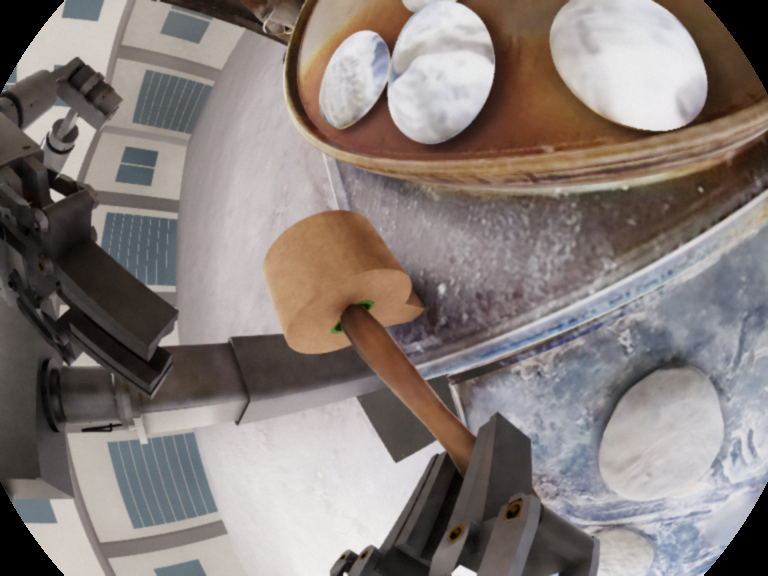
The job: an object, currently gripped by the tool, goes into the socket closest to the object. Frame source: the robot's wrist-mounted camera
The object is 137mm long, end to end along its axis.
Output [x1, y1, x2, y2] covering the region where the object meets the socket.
[260, 240, 470, 450]
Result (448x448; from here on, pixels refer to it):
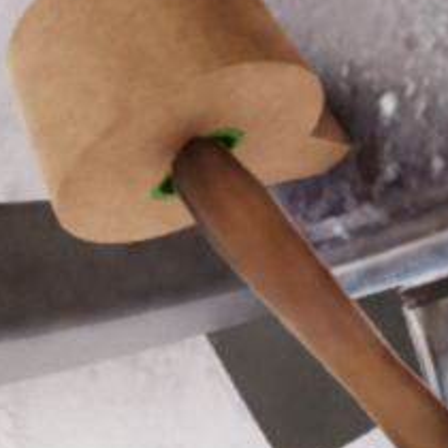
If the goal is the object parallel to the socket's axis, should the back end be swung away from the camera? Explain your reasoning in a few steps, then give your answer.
If it were straight, the object would be seen about 63° from end-on
It's seen about 66° from end-on
Its back end leans 66 - 63 = 3° away from the camera, so its leading end points towards the camera
So: No
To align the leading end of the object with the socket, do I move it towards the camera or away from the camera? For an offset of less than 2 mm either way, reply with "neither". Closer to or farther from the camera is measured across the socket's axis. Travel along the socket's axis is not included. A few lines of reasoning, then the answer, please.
Leading end at [182, 148], socket at [196, 165]
Gap along the axis ≈ 1.1 mm
Pushed straight in, it lands at [180, 144]
Its miss has a component of 26.1 px towards the camera
Scale that way ≈ 1.77 px/mm
Offset = 26.1 / 1.77 = 14.7 mm
So: Away
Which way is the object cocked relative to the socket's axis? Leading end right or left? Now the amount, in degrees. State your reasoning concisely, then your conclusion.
Leading end at [182, 148]
50 mm back along its center line: [317, 309]
If it were straight, that would be at [282, 331]
The difference has a component of 41.4 px right
At about 4.64 px/mm, that's 41.4 / 4.64 = 8.9 mm
Its back end leans asin(8.9 / 50) = 10° that way, so its leading end points left
So: Left, 10°
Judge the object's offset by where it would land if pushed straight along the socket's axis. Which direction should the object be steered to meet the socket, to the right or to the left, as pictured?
It should be steered to the right.
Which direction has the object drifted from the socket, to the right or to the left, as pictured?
It has drifted to the left.
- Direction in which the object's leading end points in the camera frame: [-0.63, -0.68, 0.38]
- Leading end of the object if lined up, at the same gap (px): [198, 169]
